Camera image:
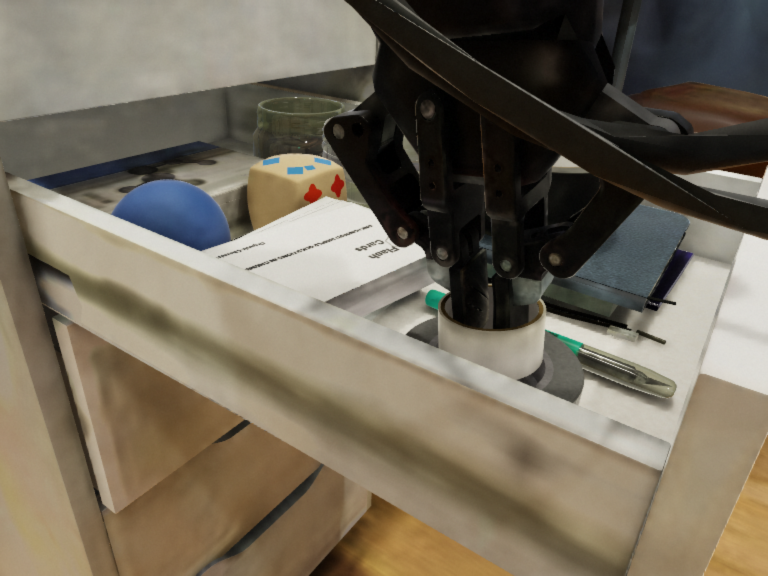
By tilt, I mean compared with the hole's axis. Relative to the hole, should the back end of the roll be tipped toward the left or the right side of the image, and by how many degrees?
Toward the right side, 5.7 degrees
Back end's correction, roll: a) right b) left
a
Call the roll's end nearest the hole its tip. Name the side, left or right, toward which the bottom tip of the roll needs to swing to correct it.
left
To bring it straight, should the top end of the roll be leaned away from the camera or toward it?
Lean it 1.6 degrees toward the camera.
